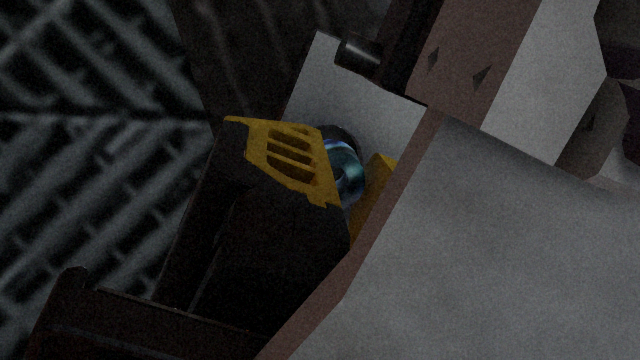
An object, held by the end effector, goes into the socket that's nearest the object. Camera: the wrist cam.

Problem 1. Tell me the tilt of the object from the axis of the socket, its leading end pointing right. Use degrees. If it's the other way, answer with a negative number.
4.6
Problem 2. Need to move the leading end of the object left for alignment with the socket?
No
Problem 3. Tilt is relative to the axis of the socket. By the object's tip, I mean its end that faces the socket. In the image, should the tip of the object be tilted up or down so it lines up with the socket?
down
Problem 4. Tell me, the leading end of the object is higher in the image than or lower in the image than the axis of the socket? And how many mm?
Lower, 0.3 mm
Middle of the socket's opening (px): (327, 160)
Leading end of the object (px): (329, 167)
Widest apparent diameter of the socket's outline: 72 px
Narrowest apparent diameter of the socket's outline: 69 px
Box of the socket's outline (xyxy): [292, 124, 362, 195]
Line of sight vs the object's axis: 17.4°
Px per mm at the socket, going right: 3.1
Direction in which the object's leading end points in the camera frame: [-0.06, -0.31, 0.95]
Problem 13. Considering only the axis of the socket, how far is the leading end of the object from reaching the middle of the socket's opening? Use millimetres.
Unclear from nearly end-on: about 15 to 36 mm. A look from the side would settle it.
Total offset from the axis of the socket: 2.2 mm
